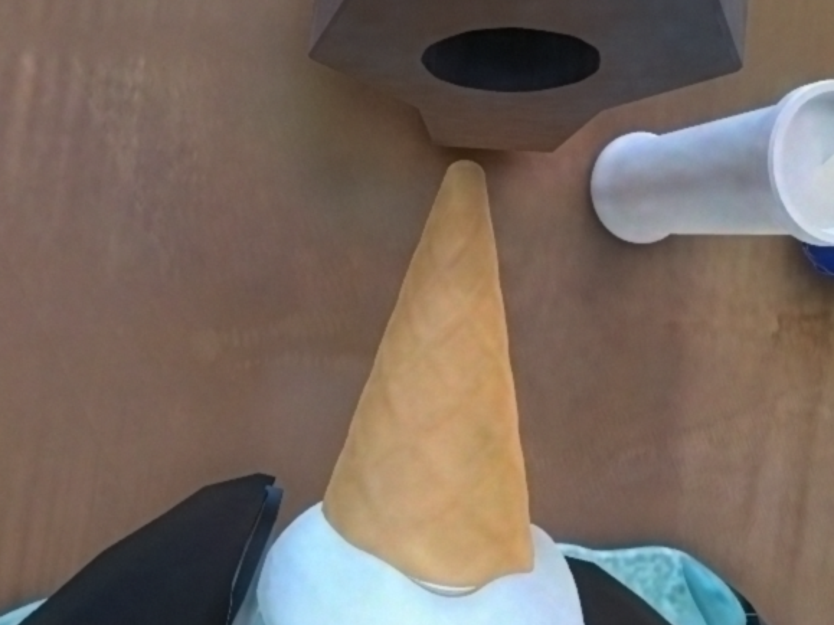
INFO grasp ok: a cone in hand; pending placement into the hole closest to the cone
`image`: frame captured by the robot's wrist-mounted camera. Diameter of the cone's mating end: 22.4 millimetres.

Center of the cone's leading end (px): (466, 161)
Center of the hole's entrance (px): (507, 65)
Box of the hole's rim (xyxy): [422, 27, 600, 92]
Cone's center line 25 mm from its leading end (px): (448, 322)
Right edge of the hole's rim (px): (599, 67)
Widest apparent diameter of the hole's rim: 178 px
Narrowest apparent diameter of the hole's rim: 65 px
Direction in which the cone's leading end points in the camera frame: [0.14, -0.98, 0.16]
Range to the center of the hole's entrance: 7.5 cm
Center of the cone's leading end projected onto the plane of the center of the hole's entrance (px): (473, 88)
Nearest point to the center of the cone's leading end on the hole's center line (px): (499, 149)

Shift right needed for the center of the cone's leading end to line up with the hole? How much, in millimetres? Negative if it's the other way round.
4

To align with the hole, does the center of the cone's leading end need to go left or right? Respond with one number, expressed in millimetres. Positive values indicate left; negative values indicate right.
-4

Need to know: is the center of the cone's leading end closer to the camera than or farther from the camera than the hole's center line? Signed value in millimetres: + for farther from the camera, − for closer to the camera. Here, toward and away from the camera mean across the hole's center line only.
11

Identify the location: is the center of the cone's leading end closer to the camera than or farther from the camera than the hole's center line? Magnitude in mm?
11 mm farther

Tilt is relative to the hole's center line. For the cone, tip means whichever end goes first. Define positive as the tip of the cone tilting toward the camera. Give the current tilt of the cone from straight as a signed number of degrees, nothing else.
-8

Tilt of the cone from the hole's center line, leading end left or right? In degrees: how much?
1° right

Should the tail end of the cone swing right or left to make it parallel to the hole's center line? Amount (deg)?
1° right
